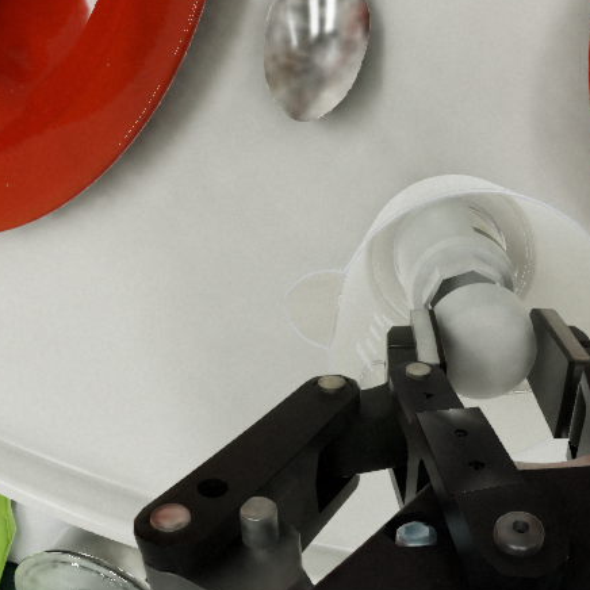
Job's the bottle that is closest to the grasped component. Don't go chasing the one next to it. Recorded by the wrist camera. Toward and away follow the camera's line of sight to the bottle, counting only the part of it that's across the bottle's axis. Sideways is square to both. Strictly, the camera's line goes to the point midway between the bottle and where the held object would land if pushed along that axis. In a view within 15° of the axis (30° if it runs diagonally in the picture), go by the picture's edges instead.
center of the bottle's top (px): x=467, y=308
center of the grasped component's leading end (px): x=478, y=334
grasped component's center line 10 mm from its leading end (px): x=484, y=349
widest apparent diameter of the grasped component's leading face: 109 px
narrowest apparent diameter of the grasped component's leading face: 97 px
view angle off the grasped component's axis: 26°
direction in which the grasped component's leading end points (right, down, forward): [0.04, -0.26, 0.96]
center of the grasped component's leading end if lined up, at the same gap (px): x=469, y=313
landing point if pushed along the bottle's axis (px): x=476, y=329
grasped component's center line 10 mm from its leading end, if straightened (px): x=483, y=349

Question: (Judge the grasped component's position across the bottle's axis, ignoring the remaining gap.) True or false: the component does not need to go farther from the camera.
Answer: True

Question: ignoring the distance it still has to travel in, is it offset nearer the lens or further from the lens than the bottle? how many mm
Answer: further from the lens, 7.4 mm
